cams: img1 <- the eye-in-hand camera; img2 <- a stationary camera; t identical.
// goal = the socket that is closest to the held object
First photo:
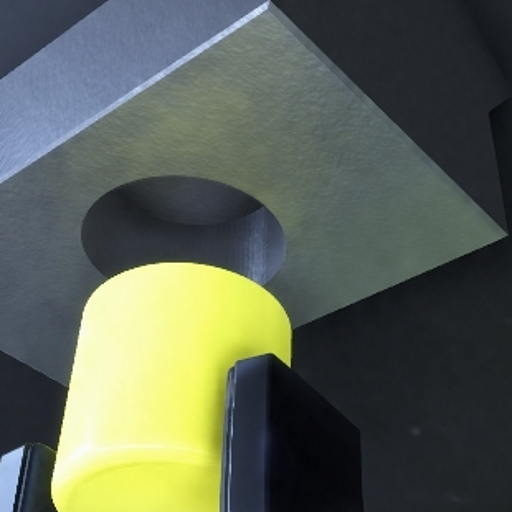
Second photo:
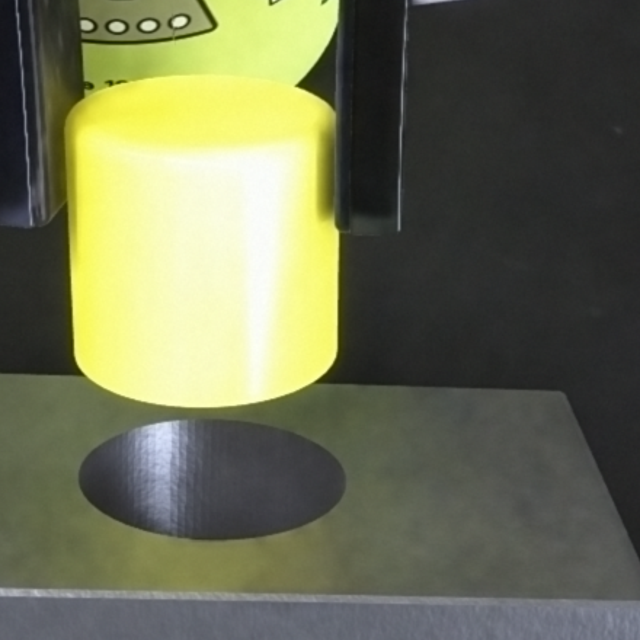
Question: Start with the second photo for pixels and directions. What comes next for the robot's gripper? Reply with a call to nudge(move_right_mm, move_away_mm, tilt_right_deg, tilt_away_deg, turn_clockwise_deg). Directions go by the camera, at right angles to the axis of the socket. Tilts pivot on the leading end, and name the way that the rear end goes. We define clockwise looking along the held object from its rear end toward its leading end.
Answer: nudge(1.3, -1.3, 2, 3, 0)
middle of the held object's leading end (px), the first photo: x=187, y=330
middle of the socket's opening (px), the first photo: x=183, y=244
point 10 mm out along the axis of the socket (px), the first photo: x=178, y=296
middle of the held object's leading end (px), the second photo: x=206, y=348
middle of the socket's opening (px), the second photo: x=213, y=475
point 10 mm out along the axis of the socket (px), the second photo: x=215, y=399
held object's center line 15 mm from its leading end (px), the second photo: x=204, y=229
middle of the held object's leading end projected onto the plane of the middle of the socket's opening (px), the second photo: x=203, y=470
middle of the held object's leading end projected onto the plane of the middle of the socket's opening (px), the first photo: x=194, y=245
